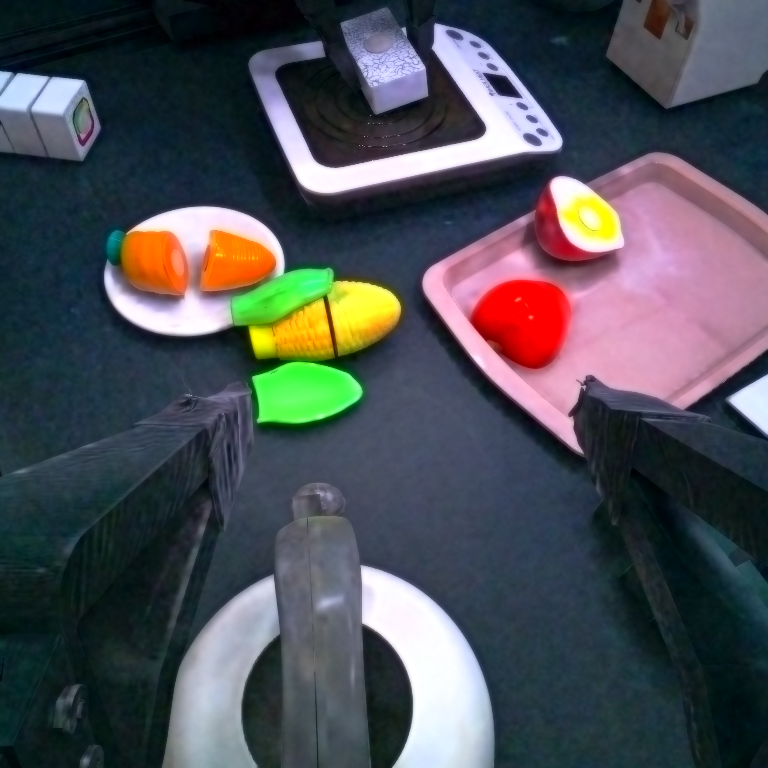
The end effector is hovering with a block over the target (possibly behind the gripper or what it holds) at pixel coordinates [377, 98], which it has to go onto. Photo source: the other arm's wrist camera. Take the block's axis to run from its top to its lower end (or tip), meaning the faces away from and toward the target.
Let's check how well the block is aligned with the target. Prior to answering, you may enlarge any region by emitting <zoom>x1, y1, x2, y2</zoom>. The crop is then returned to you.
<zoom>150, 0, 620, 470</zoom>
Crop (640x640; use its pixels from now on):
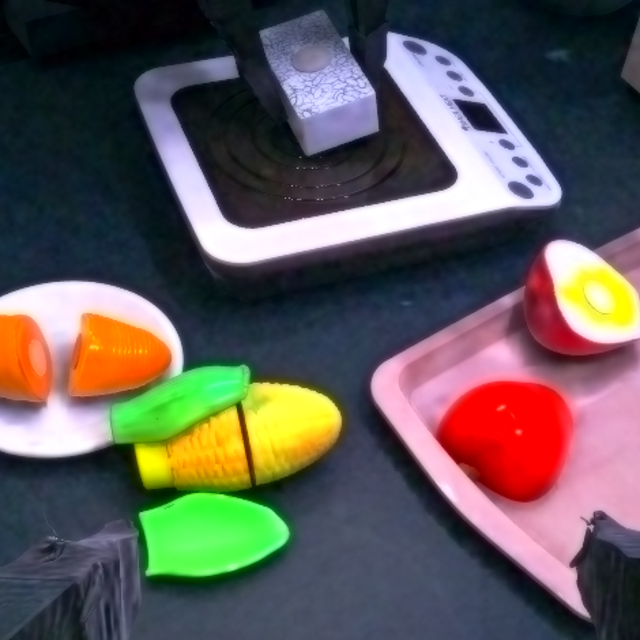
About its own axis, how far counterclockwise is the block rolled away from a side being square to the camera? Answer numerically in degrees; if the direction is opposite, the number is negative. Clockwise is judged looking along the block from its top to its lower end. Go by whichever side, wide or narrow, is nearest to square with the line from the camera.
14
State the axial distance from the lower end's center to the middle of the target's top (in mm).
5.9 mm
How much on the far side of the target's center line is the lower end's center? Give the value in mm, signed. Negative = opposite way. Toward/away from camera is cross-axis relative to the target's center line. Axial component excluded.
19.0
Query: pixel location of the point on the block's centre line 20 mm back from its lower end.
[312, 62]
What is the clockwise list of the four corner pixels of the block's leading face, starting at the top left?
[260, 71], [328, 47], [379, 131], [306, 157]
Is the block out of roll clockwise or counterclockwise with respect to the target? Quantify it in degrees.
Clockwise, 1°
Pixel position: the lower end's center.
[318, 100]
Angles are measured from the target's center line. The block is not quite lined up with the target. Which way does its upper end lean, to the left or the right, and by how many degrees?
To the left, 10°
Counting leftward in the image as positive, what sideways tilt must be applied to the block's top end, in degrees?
-10°
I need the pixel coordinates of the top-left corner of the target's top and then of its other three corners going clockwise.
[122, 71], [387, 28], [517, 204], [210, 269]
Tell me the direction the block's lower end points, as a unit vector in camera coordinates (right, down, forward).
[0.13, 0.49, 0.86]
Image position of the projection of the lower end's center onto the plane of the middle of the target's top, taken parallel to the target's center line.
[317, 111]
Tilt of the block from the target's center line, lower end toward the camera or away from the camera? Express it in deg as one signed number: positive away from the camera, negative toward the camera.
5
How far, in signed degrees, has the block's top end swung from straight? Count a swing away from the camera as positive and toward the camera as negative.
-5°
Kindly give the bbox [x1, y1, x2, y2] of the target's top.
[122, 28, 517, 269]
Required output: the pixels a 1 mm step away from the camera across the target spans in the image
1.3
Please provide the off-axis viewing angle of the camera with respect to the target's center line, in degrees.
56°
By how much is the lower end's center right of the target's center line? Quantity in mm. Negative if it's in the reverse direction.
3.2
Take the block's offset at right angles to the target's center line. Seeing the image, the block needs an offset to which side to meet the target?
The left
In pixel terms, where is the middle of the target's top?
[309, 134]
